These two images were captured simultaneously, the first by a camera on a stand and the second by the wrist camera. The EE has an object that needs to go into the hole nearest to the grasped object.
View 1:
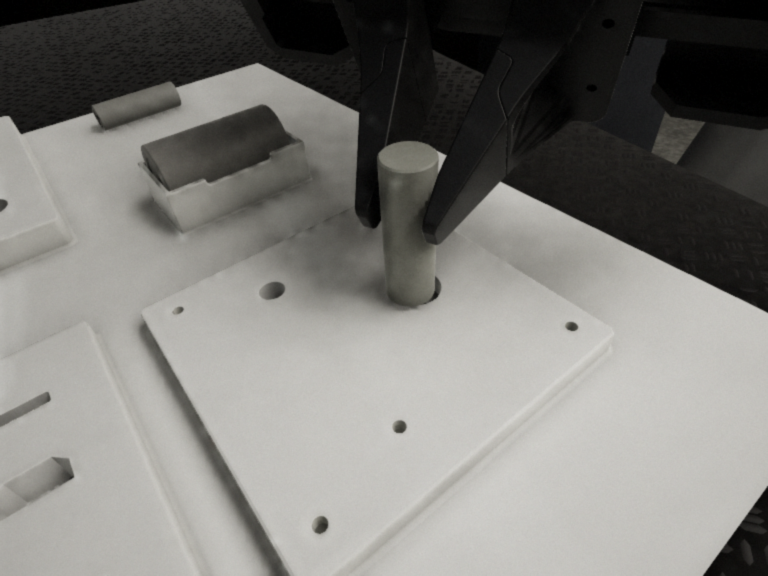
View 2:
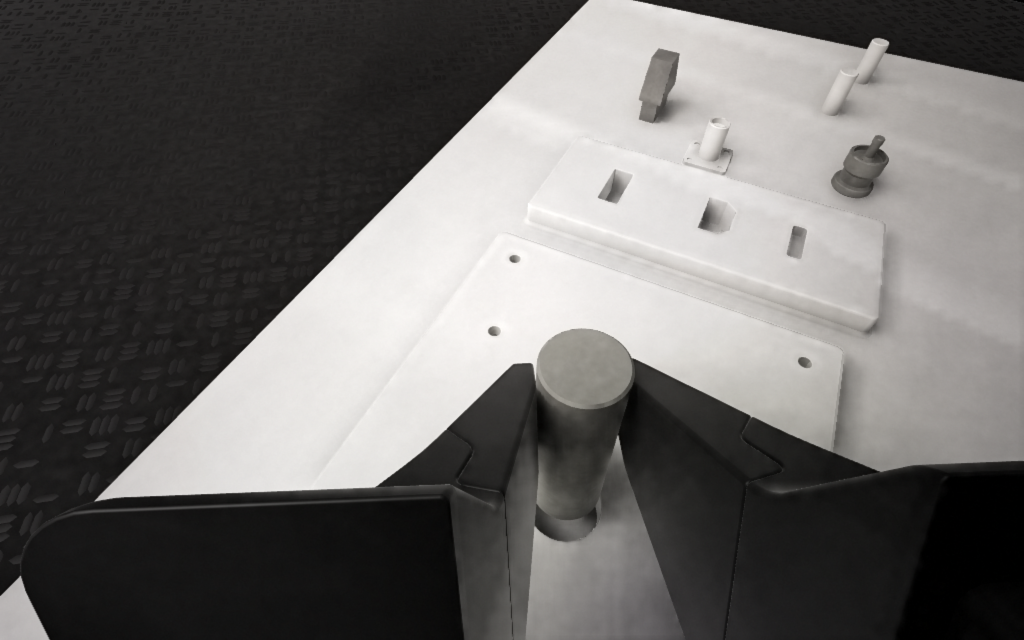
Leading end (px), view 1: [410, 289]
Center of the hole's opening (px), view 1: [415, 286]
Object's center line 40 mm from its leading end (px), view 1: [408, 186]
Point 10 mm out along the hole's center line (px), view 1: [414, 264]
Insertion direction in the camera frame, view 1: [0.07, 0.73, 0.68]
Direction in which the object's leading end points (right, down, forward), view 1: [0.05, 0.71, 0.70]
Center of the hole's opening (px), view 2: [564, 502]
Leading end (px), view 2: [565, 486]
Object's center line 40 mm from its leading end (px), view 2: [580, 395]
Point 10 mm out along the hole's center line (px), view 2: [568, 485]
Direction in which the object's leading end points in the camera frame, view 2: [0.01, 0.64, 0.77]
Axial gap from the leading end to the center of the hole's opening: 1.4 mm
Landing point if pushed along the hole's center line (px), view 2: [564, 488]
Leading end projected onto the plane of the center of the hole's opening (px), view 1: [410, 292]

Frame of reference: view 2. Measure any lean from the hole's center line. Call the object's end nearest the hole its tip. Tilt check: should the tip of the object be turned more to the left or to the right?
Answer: left

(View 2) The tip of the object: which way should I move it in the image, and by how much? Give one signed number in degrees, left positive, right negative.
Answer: 1.8°

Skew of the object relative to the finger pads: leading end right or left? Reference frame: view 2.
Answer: Left

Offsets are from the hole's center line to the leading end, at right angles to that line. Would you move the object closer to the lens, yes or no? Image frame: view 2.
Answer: Yes

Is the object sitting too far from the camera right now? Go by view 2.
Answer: Yes

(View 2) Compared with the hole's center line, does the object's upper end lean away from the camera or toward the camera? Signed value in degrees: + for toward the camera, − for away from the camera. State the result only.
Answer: -0.2

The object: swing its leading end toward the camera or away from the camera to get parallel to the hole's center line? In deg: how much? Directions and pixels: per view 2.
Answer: Away, 0.2°

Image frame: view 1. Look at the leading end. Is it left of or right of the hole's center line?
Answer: Left

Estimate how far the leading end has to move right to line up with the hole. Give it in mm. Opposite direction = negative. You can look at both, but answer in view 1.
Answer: 1.8
